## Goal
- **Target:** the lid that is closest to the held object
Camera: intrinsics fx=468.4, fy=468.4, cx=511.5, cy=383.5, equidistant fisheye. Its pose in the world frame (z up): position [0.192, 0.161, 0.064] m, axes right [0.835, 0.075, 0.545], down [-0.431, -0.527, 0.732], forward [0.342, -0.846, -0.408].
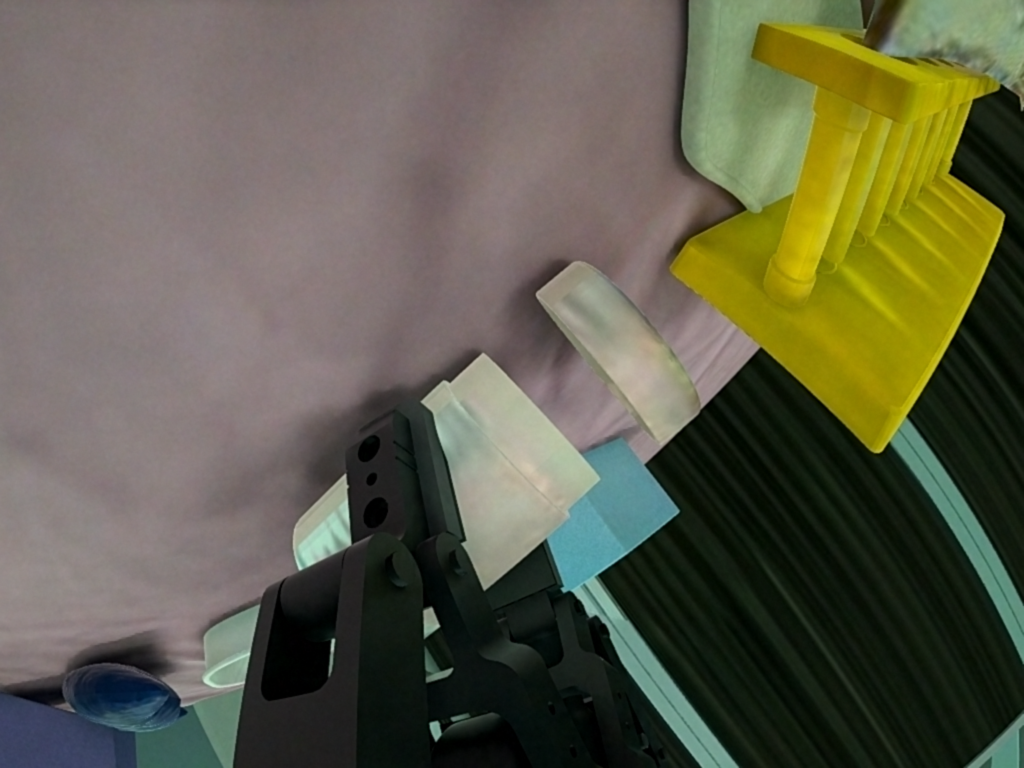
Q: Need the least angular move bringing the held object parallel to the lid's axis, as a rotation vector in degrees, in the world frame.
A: [3, -6, 7]
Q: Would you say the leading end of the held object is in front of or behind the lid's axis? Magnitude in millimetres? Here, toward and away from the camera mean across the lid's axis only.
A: Hard to tell from this view: somewhere between 12.0 mm in front and 13.0 mm behind. A closer look or another angle would help.
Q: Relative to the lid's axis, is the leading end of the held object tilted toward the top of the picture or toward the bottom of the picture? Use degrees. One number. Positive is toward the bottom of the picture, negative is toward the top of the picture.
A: -4
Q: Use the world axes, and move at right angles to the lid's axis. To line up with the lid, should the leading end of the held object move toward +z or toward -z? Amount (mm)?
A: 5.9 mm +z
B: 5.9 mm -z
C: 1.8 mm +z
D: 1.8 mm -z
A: C
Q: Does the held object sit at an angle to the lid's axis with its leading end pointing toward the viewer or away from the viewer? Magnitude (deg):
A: 8 degrees away
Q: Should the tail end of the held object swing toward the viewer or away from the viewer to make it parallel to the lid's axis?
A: Away
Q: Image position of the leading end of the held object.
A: (541, 416)
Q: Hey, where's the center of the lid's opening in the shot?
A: (597, 369)
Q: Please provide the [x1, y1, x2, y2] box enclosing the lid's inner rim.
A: [538, 298, 655, 441]
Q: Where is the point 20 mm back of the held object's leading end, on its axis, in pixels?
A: (487, 466)
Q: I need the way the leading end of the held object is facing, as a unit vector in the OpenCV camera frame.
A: [0.73, -0.68, 0.03]
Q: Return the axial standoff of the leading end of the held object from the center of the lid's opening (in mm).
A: 19.4
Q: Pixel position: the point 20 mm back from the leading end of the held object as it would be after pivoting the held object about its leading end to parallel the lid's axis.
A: (485, 461)
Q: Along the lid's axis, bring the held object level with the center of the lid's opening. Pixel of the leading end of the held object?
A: (597, 370)
